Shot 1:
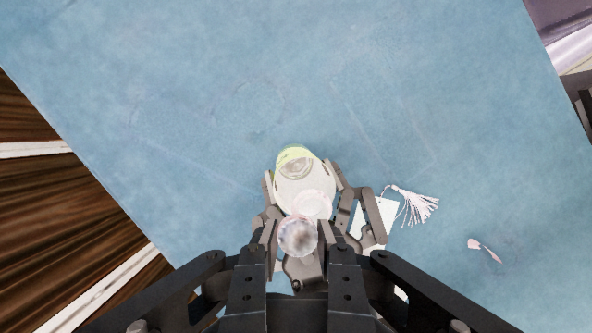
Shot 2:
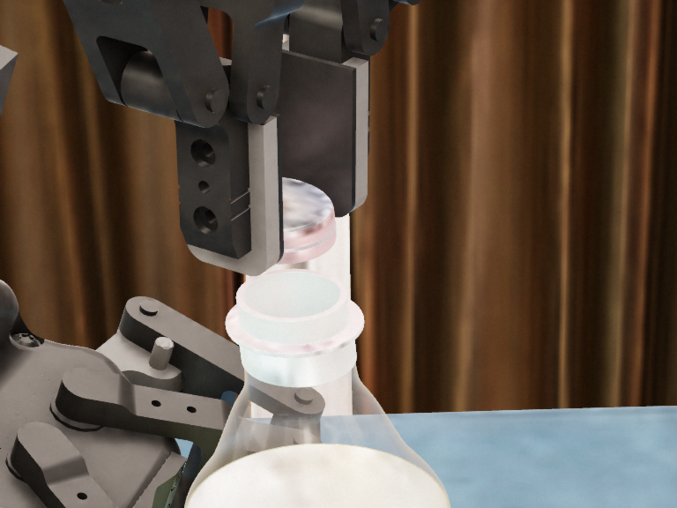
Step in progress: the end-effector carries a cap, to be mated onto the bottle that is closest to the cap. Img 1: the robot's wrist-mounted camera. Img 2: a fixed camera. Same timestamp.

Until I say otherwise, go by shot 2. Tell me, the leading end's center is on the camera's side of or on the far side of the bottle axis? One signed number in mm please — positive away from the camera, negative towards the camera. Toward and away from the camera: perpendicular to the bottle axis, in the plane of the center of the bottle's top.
16.8
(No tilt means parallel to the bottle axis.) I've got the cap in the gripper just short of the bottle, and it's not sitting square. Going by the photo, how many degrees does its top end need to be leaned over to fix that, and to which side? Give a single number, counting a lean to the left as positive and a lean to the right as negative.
4°
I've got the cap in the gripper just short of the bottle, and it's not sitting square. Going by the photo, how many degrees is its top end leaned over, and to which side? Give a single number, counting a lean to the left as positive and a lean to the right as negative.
-4°
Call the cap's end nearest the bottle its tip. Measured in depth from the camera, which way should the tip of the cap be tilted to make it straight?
Toward the camera
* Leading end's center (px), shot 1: (297, 233)
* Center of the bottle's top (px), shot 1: (313, 212)
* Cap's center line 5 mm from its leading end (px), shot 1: (297, 235)
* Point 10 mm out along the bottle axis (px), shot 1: (314, 218)
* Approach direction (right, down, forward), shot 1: [-0.01, -0.16, 0.99]
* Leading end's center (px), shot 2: (274, 234)
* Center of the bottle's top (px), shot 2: (291, 293)
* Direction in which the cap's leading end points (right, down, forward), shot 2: [-0.06, 0.87, 0.49]
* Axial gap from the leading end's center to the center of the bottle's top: 6.4 mm
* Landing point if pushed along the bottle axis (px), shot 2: (274, 259)
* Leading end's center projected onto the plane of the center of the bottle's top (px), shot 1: (297, 229)
